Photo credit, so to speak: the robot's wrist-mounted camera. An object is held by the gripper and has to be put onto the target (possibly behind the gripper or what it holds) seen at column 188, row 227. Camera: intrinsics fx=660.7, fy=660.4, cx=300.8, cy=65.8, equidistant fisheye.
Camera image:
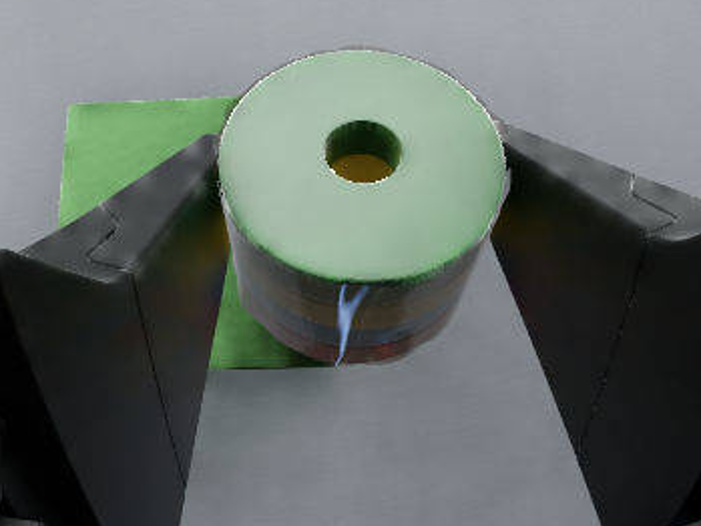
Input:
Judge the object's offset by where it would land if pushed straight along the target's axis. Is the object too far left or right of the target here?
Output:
right

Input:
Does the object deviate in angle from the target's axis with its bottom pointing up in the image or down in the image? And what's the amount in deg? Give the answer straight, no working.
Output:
Down, 19°

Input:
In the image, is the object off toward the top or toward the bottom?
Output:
Bottom

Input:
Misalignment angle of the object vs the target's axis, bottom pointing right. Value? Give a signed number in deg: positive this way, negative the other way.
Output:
-1

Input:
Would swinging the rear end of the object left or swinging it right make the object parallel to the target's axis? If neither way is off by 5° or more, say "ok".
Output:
ok

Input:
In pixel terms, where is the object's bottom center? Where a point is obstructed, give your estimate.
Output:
(351, 255)

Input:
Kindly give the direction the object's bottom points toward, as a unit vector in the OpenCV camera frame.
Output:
[0.02, 0.70, 0.72]

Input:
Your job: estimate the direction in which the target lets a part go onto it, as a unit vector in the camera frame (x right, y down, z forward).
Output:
[0.04, 0.43, 0.90]

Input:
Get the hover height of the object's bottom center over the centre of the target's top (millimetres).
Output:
14 mm

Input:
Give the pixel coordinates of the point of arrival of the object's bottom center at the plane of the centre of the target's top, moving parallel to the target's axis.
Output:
(349, 266)
